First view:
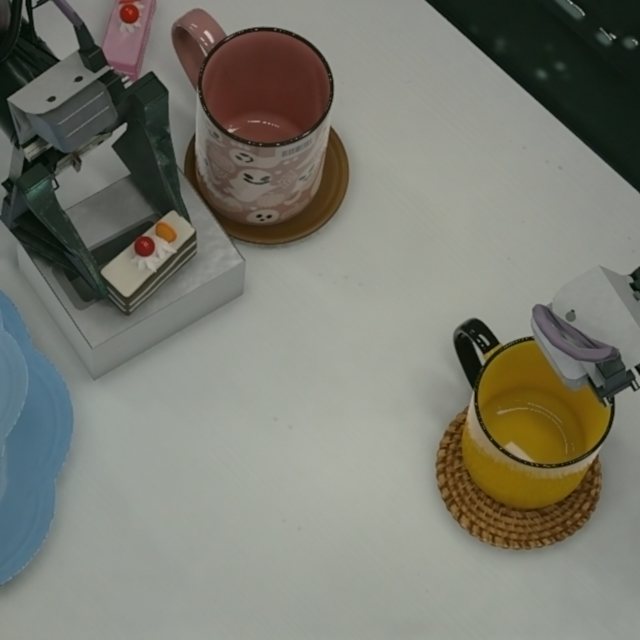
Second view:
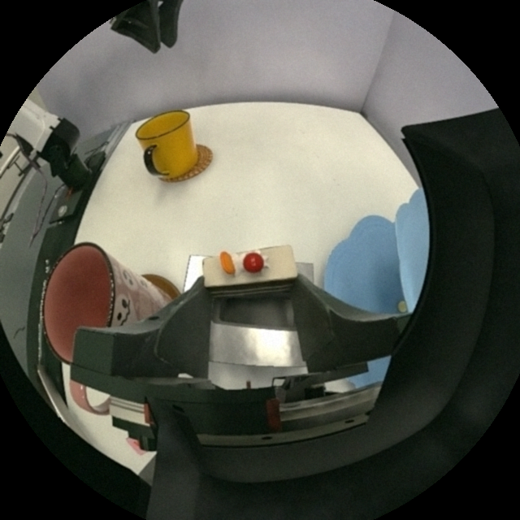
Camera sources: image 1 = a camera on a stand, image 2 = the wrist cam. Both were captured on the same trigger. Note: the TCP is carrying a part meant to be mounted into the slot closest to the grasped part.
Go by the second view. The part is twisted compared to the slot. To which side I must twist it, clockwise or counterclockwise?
Clockwise
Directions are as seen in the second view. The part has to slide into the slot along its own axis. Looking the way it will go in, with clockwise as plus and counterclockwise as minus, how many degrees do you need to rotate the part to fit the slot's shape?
+12°
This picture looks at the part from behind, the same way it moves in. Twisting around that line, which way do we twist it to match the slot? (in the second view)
Clockwise.
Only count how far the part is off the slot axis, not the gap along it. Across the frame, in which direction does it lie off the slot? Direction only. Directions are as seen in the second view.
left
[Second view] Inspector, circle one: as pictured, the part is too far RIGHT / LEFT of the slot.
Left
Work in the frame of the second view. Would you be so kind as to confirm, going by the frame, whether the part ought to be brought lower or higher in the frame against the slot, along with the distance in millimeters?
Lower, 22 mm
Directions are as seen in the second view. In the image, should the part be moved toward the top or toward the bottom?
Bottom
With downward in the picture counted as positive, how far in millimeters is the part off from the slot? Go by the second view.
-22 mm
